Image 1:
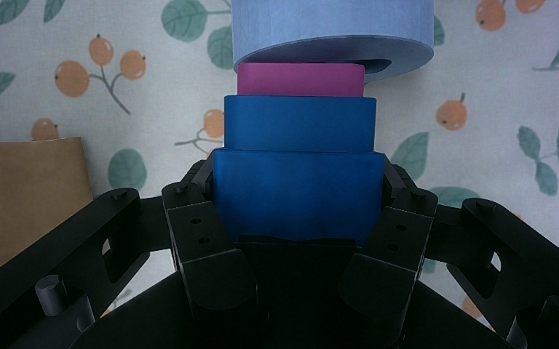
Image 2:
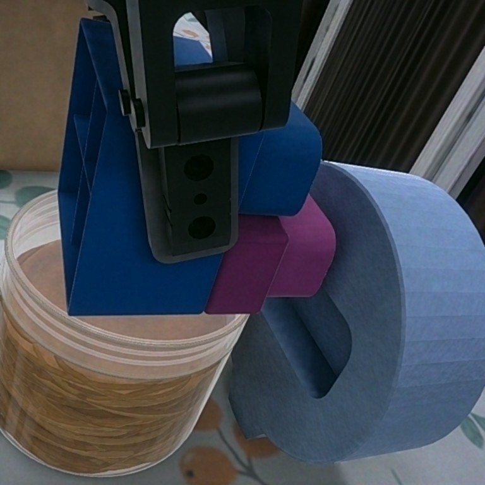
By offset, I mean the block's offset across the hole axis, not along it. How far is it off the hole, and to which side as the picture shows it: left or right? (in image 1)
15 mm to the left
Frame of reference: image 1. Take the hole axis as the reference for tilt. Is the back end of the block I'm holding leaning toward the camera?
No.
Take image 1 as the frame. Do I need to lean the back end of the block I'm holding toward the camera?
Yes.
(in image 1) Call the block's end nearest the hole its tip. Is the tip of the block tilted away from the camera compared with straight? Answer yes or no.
no
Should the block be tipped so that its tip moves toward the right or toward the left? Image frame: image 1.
Its tip should move toward the left.
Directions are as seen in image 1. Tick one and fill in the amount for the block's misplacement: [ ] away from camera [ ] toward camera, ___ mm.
Toward camera, 27 mm
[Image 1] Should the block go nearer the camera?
No
